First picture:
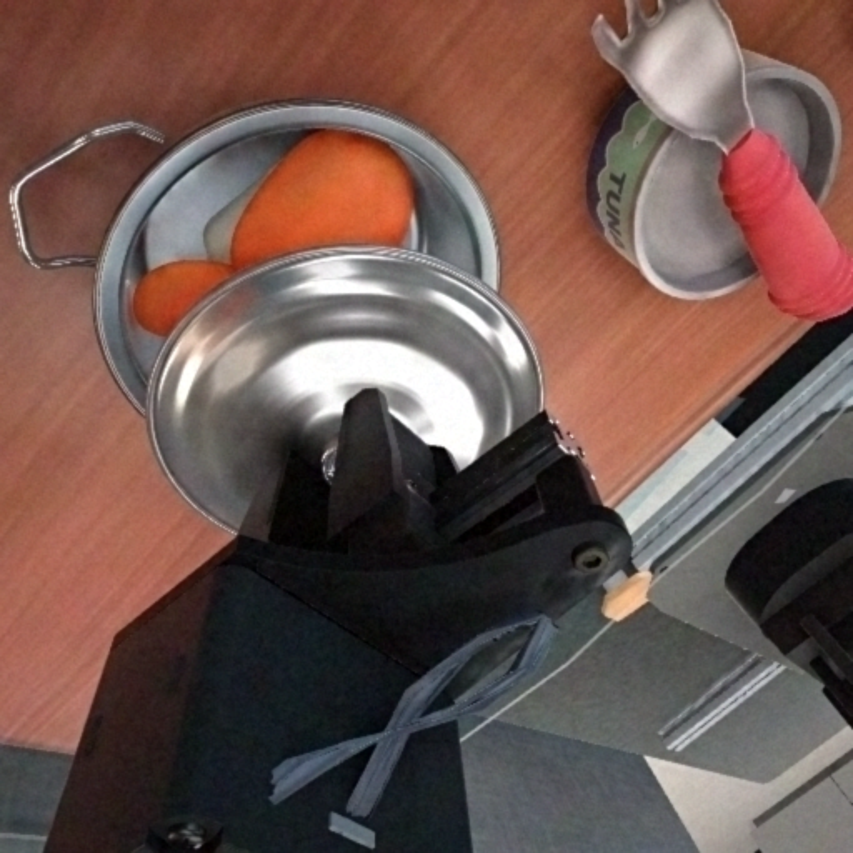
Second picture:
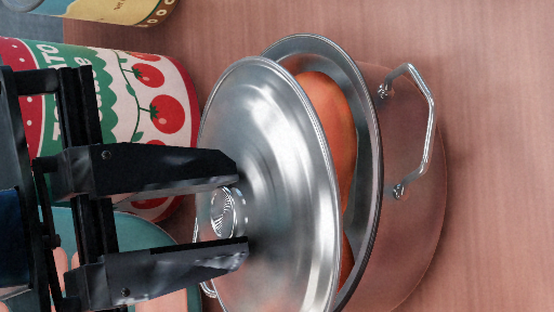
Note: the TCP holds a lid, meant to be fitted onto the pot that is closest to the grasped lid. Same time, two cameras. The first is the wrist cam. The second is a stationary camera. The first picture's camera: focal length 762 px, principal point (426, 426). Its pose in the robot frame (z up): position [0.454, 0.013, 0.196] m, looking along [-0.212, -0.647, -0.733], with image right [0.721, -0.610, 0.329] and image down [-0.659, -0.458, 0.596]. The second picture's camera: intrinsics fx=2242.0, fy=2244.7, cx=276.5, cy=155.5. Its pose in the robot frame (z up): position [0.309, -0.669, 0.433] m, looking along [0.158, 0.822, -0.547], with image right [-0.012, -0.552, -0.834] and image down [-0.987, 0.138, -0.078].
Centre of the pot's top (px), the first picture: (314, 312)
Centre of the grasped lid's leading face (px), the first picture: (352, 419)
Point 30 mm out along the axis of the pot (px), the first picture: (346, 381)
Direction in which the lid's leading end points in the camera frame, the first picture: [-0.14, -0.63, 0.76]
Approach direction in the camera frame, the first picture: [-0.33, -0.60, 0.73]
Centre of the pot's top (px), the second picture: (289, 186)
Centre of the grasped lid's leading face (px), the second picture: (270, 208)
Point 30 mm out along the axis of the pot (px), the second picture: (209, 179)
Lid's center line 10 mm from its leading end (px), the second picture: (242, 211)
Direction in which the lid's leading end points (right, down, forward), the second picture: [0.88, -0.09, 0.47]
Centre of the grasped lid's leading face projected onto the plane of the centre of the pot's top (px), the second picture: (320, 212)
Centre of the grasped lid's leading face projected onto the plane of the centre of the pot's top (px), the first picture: (334, 377)
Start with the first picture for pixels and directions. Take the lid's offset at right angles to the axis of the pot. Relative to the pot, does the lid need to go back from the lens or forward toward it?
Forward toward the lens, 20.0 mm.
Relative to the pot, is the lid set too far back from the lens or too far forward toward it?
Too far back from the lens, 20.0 mm.
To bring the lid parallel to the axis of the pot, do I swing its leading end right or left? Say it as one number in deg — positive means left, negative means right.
+11
